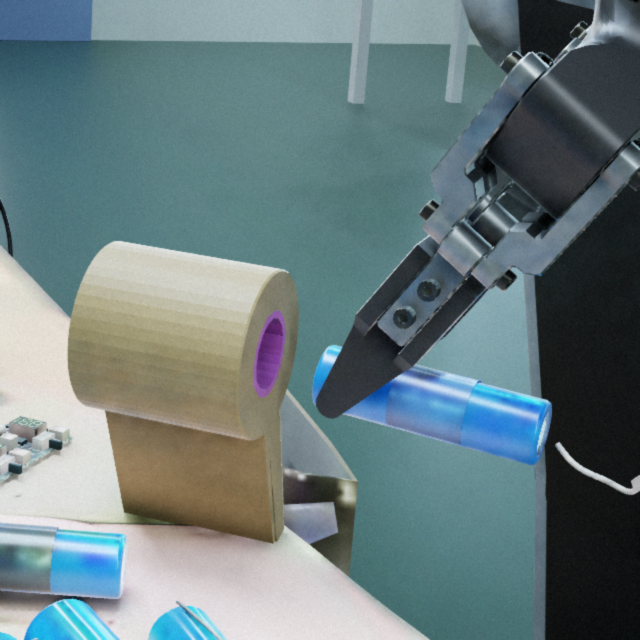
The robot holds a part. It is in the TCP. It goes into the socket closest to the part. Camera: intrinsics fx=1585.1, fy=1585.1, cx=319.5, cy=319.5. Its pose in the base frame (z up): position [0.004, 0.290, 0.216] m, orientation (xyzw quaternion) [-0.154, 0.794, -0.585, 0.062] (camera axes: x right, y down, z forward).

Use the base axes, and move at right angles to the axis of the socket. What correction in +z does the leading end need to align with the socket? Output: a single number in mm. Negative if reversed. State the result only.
3
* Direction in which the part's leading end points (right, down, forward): [-0.92, -0.24, 0.30]

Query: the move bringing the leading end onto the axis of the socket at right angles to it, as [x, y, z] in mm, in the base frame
[0.0, -0.4, 2.7]

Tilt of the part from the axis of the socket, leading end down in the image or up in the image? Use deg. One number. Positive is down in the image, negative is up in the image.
-4

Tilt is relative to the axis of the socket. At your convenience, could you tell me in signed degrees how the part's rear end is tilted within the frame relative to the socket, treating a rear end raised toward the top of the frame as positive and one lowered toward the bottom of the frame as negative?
-4°
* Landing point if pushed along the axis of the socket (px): [268, 364]

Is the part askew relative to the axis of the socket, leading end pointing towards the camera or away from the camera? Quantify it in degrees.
Away, 1°

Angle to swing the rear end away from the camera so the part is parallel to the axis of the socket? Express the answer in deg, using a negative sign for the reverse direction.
1
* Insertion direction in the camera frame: [-0.94, -0.17, 0.28]
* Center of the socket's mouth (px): [269, 355]

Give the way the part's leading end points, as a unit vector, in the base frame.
[1.00, -0.04, 0.06]

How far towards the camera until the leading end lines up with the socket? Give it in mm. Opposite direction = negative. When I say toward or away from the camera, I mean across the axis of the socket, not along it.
1
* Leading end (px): [323, 375]
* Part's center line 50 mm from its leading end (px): [494, 420]
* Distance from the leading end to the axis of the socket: 3 mm
